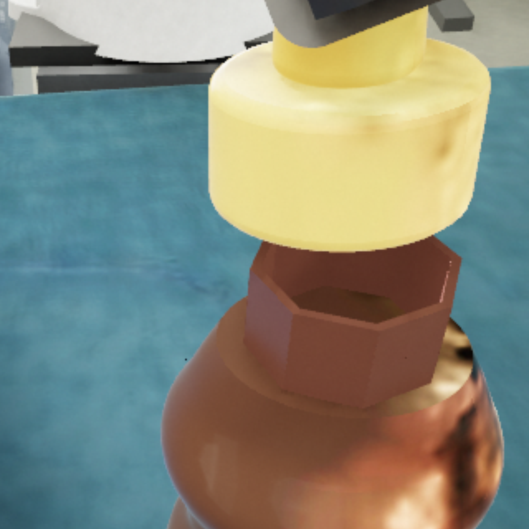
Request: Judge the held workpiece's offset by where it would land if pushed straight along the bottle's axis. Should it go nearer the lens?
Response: Yes
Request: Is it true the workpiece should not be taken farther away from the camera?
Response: Yes
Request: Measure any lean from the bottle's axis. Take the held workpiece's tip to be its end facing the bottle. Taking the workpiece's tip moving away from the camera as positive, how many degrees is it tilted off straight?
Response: -7°
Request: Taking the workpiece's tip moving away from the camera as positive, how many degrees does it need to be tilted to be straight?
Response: 7°
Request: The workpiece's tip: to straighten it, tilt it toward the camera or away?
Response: Away, by 7°.
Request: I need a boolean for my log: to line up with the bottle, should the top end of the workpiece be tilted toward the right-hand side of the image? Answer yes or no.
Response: yes
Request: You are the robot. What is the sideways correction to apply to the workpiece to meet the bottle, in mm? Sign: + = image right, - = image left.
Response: +4.3 mm
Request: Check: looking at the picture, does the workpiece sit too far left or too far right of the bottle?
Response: Too far left
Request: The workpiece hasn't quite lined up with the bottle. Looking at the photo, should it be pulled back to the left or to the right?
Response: It should be pulled back to the right.
